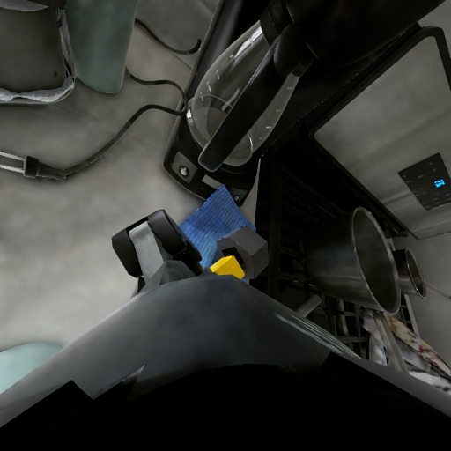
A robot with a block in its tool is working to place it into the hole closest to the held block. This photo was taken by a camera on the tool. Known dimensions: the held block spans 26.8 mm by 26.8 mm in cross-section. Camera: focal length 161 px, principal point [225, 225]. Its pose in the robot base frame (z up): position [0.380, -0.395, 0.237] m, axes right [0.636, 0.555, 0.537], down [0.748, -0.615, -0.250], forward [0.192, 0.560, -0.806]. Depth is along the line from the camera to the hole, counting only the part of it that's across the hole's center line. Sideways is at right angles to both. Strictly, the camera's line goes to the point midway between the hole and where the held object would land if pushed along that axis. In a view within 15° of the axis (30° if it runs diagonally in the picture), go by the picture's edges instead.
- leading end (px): [233, 265]
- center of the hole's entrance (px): [233, 259]
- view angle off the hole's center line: 58.3°
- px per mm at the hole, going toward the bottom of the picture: 0.8
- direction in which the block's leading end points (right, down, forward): [0.69, -0.43, 0.59]
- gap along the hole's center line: 9.6 mm
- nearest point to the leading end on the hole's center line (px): [228, 263]
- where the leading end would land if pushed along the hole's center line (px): [238, 261]

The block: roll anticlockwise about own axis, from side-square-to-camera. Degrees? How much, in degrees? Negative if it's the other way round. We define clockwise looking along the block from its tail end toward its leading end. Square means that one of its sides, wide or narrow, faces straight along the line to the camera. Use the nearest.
-17.3

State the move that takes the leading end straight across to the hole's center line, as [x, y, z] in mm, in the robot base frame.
[-3.6, 0.9, -6.6]

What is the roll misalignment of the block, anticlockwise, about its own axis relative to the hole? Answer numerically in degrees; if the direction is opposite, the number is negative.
1.0

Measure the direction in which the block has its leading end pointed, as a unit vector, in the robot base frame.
[0.23, 0.97, 0.00]

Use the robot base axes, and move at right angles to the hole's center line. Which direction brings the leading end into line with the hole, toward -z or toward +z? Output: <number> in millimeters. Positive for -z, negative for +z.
6.6

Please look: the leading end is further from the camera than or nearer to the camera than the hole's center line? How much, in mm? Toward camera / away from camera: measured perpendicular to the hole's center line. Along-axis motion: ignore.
Hard to tell from this view: probably between 9.0 mm nearer and 2.0 mm further. A closer look or another angle would help.
